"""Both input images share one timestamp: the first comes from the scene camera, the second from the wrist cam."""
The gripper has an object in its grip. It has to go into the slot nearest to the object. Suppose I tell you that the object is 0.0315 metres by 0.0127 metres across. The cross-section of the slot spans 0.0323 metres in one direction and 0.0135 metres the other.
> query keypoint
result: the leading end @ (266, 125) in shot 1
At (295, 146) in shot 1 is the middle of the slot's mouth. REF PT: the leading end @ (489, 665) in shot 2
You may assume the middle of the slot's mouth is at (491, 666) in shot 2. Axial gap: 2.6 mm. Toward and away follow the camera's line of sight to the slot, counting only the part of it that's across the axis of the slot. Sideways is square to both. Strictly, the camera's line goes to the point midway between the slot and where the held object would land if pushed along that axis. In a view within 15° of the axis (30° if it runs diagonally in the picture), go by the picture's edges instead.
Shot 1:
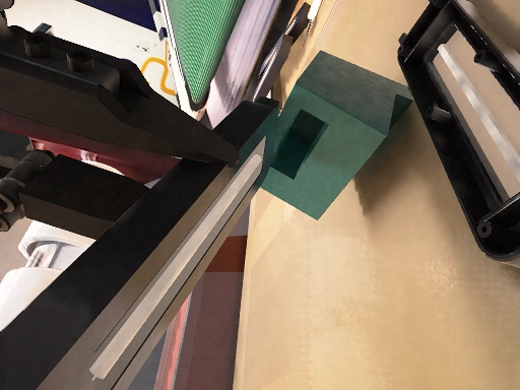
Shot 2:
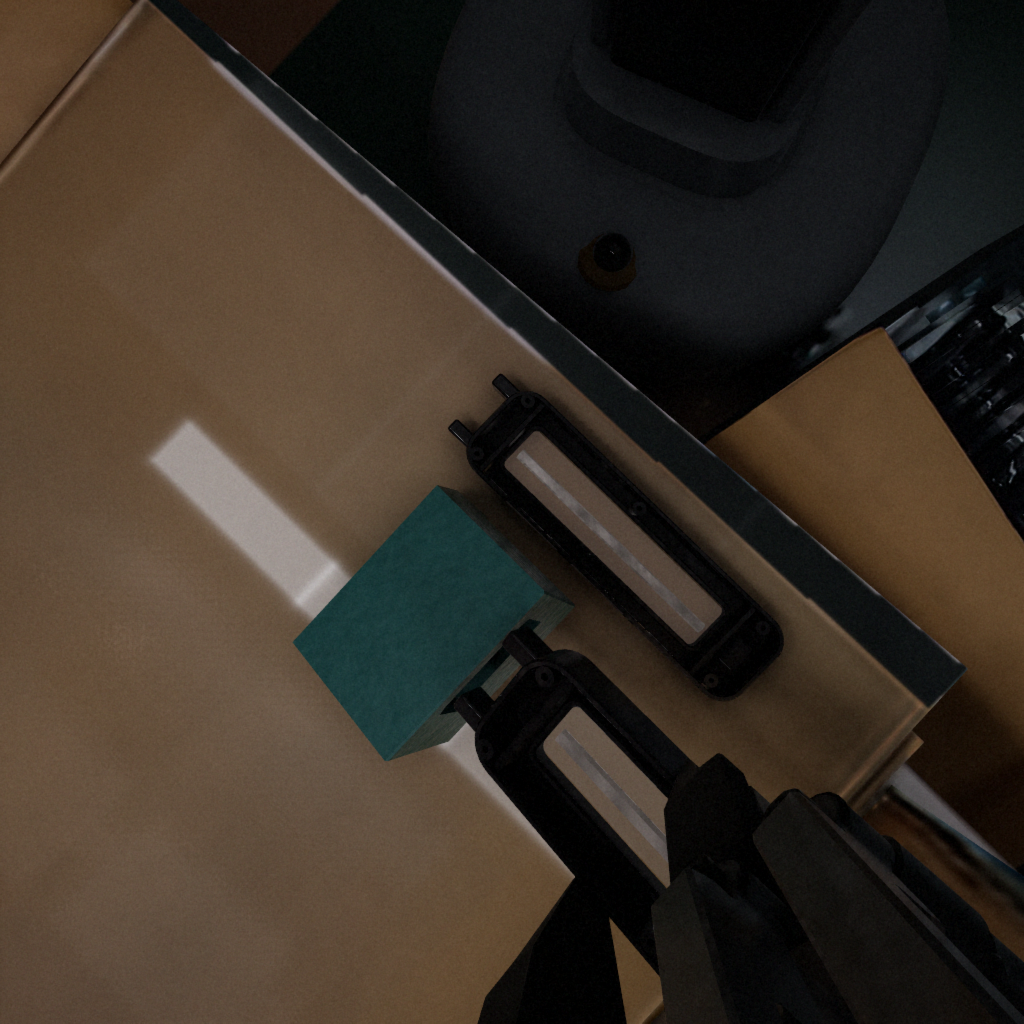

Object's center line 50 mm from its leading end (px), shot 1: (207, 198)
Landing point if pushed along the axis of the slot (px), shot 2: (481, 656)
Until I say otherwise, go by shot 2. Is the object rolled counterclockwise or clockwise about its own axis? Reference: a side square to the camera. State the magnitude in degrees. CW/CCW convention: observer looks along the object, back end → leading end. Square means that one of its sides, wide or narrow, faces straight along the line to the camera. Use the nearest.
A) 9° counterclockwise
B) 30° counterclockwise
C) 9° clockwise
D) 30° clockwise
B
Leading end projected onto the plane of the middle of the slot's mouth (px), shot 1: (268, 122)
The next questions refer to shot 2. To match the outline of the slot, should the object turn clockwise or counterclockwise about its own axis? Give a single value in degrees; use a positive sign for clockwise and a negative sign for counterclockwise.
17
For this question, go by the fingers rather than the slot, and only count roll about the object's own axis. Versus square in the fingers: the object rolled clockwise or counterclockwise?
Counterclockwise
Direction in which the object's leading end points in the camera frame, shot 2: [-0.68, -0.63, 0.38]
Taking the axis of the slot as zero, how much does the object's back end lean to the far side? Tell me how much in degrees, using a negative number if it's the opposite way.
-1
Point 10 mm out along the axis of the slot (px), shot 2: (518, 696)
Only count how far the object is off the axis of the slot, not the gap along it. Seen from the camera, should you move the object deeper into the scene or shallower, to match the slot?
Deeper
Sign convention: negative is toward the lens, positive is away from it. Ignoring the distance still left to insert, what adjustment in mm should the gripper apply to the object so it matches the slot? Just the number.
14.8
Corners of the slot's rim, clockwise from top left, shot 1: (298, 107), (329, 124), (293, 179), (267, 164)
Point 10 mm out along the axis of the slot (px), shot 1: (288, 158)
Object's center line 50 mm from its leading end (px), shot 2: (656, 846)
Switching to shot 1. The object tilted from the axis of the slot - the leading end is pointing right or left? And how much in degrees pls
Right, 1°
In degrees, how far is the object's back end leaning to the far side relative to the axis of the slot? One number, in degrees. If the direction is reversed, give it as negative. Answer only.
0
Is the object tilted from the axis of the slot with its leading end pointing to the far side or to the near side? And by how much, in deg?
0°
